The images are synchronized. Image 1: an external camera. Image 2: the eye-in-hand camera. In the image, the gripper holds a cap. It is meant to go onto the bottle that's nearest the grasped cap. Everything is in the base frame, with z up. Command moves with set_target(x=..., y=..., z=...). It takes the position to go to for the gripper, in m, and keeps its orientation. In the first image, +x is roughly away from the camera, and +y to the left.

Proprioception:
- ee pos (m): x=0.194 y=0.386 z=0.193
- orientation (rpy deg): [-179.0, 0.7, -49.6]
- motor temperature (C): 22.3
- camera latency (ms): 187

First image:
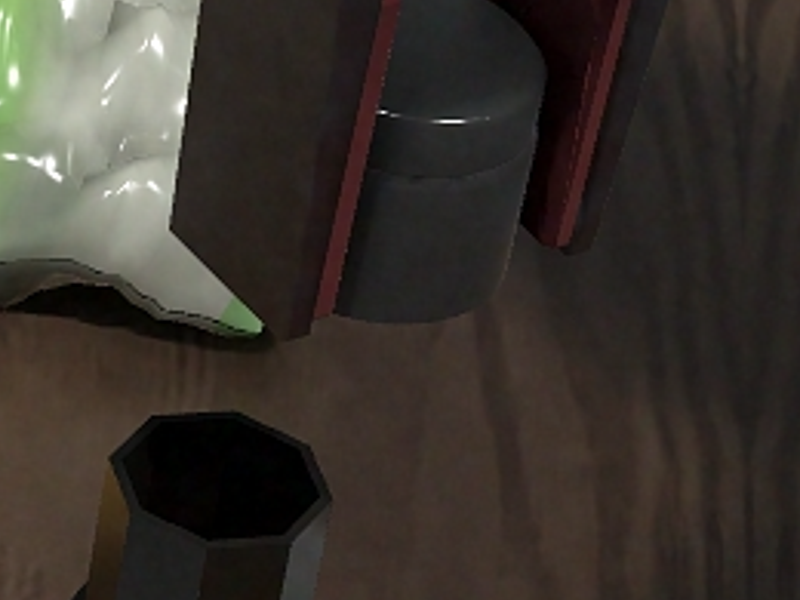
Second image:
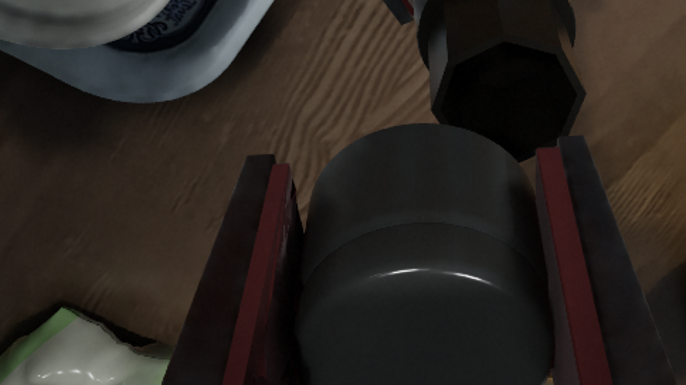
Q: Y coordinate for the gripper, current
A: 0.386
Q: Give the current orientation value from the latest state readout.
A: [-179.0, 0.7, -49.6]
